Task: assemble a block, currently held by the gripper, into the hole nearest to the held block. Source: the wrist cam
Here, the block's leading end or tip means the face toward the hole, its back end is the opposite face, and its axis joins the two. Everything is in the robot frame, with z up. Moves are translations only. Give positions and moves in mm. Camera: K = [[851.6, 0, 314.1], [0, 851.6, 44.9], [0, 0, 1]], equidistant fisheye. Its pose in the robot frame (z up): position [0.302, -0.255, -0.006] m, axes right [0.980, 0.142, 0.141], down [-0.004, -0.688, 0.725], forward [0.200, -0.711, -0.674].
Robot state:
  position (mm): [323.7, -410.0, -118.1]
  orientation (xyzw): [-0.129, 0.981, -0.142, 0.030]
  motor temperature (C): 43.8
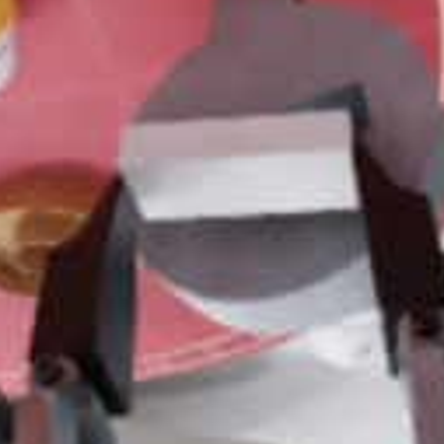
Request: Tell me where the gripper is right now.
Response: [323.7, -410.0, -118.1]

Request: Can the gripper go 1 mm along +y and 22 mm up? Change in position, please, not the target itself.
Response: [0.0, 1.0, 22.0]

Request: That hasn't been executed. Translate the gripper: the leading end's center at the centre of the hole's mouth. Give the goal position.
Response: [329.5, -414.2, -138.1]
